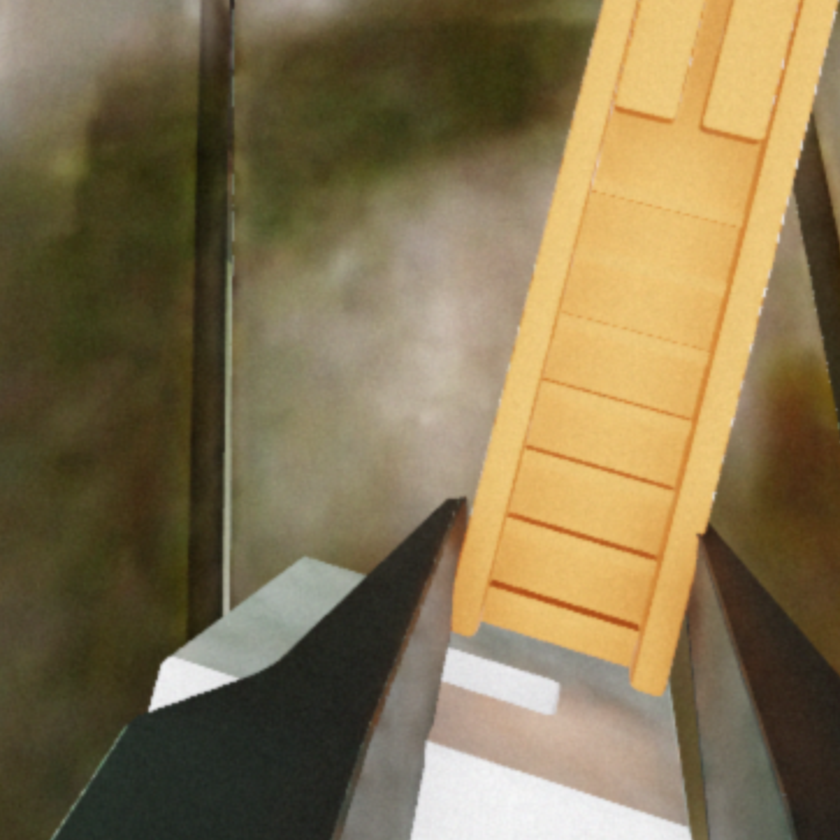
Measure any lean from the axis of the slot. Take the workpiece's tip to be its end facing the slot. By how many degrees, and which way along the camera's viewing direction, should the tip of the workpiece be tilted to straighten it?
4° toward the camera
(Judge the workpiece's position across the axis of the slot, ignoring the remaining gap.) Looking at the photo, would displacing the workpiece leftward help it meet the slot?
Yes
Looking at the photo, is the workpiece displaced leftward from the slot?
No
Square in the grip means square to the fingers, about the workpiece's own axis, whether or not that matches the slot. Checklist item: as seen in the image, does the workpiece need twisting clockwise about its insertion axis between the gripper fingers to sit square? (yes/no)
No
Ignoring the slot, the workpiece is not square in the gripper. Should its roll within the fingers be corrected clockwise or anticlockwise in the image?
Anticlockwise
